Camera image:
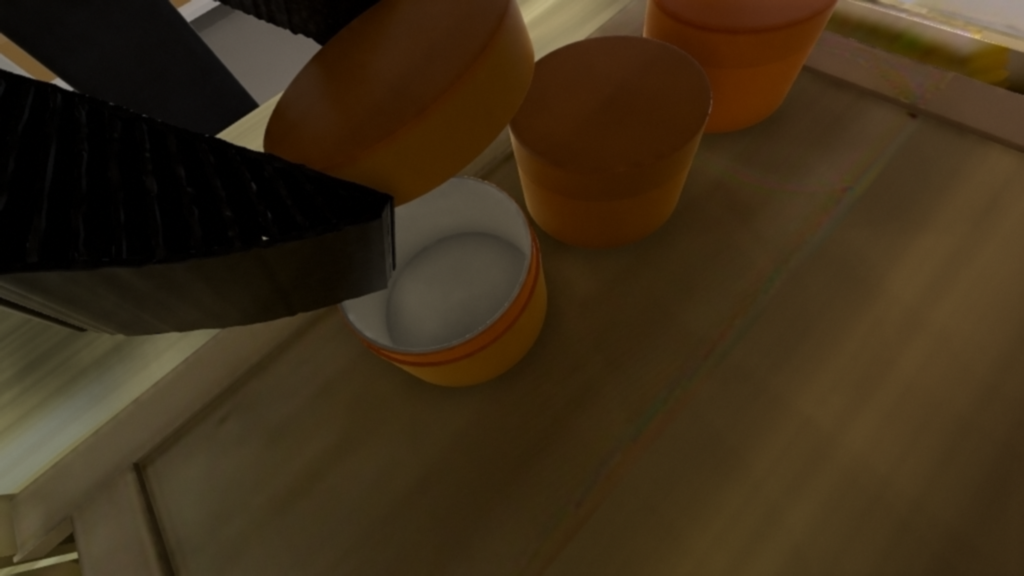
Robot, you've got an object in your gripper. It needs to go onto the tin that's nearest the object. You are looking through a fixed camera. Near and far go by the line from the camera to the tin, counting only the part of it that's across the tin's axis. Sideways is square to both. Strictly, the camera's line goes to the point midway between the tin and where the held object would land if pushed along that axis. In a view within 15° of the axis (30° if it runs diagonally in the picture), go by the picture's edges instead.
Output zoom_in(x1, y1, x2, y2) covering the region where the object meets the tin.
zoom_in(70, 0, 570, 500)
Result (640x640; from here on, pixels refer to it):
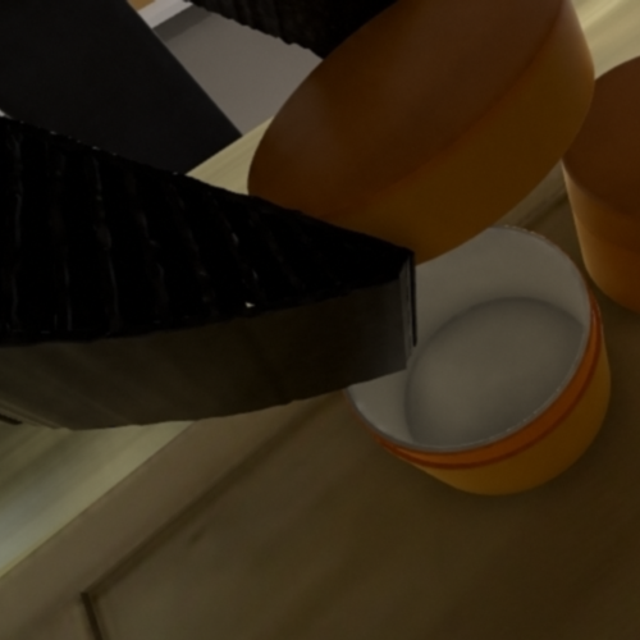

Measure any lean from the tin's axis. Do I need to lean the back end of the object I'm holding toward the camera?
Yes.

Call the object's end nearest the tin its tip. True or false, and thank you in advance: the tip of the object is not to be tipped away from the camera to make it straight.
False

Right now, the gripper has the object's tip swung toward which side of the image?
Right

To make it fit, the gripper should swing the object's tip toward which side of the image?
Left

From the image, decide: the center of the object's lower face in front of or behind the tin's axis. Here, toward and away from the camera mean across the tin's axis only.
behind

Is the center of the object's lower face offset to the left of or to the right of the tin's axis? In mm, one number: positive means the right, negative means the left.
11.5

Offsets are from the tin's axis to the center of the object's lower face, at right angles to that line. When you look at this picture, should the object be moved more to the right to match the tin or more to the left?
left
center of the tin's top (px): [461, 324]
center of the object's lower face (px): [438, 141]
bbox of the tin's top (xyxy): [335, 222, 594, 455]
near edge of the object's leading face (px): [489, 228]
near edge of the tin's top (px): [516, 435]
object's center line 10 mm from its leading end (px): [395, 81]
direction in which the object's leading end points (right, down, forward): [0.39, 0.46, 0.79]
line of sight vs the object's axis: 65°
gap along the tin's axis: 25.6 mm
